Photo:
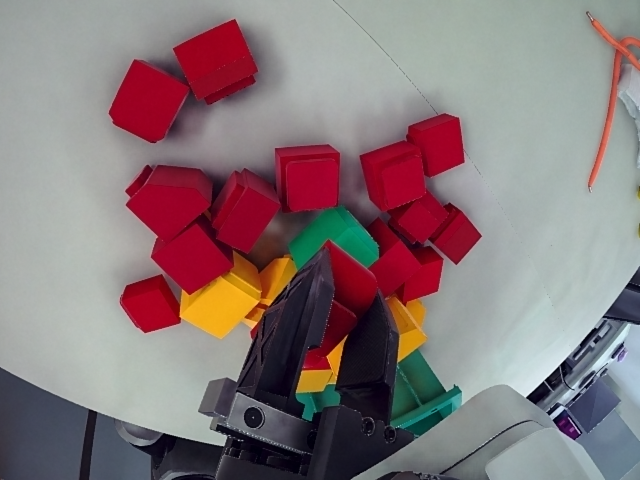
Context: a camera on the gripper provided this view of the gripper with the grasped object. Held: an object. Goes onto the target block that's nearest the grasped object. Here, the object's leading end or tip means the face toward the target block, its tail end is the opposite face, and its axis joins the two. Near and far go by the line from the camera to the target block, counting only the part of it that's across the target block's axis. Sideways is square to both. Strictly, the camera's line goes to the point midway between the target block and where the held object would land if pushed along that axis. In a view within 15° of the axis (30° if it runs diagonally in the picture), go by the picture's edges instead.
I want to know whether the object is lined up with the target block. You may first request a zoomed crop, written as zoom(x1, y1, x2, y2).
zoom(150, 140, 460, 450)
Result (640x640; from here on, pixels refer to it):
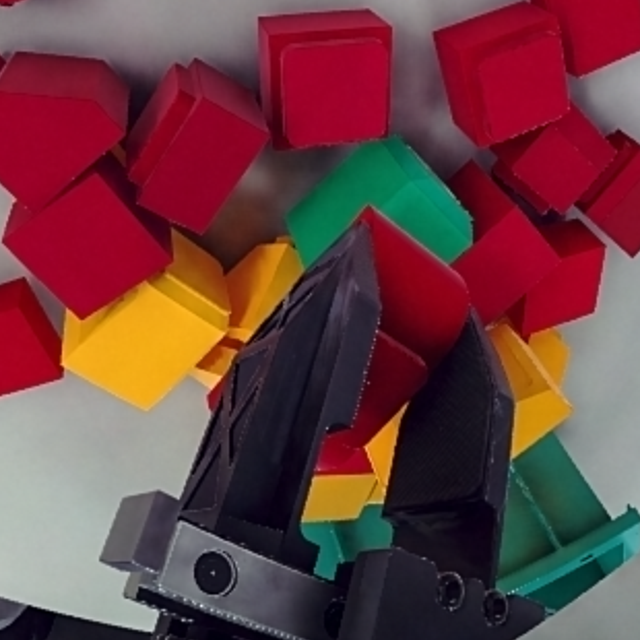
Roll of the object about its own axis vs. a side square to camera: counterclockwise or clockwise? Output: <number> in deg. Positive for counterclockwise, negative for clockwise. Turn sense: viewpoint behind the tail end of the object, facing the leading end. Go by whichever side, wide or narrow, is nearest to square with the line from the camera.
31
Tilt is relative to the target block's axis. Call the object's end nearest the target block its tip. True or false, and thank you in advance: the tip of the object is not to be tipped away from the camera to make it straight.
True
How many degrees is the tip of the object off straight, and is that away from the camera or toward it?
13°, away from the camera
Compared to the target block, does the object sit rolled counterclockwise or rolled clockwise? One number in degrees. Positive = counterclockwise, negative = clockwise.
6
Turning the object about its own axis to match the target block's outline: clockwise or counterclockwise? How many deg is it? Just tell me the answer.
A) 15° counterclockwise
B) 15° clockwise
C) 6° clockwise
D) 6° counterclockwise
C
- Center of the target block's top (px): (394, 256)
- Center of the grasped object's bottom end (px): (332, 337)
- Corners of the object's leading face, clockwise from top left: (368, 203), (459, 274), (302, 448), (206, 395)
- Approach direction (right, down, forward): [-0.27, -0.49, 0.82]
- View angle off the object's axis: 31°
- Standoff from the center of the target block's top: 22.3 mm
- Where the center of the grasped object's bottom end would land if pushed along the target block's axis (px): (311, 284)
